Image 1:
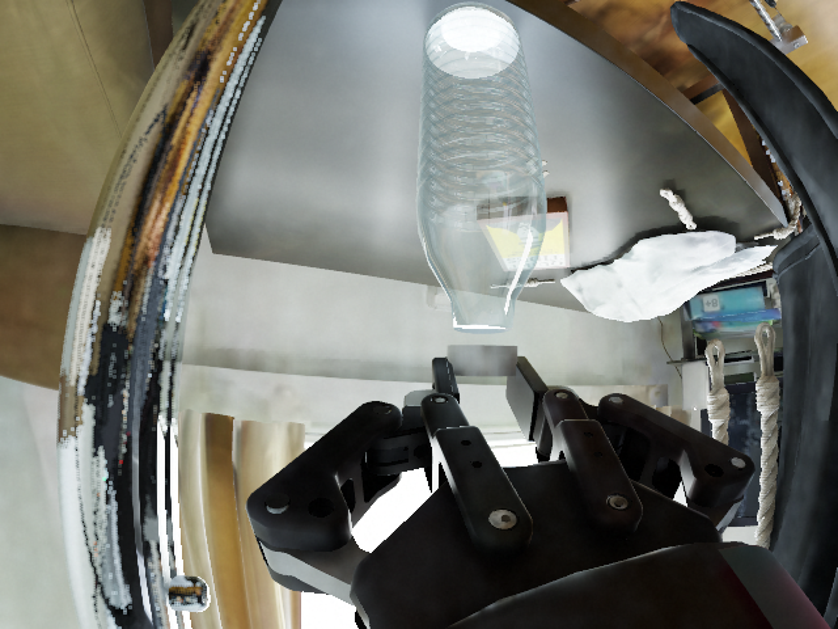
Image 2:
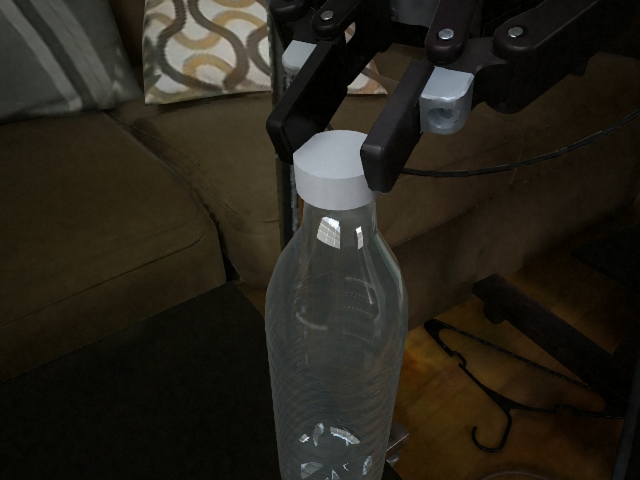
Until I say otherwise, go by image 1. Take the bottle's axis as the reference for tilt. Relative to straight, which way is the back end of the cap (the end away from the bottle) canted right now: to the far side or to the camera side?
Far side
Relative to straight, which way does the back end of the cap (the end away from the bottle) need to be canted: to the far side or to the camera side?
Camera side
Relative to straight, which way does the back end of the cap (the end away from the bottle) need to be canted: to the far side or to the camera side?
Camera side
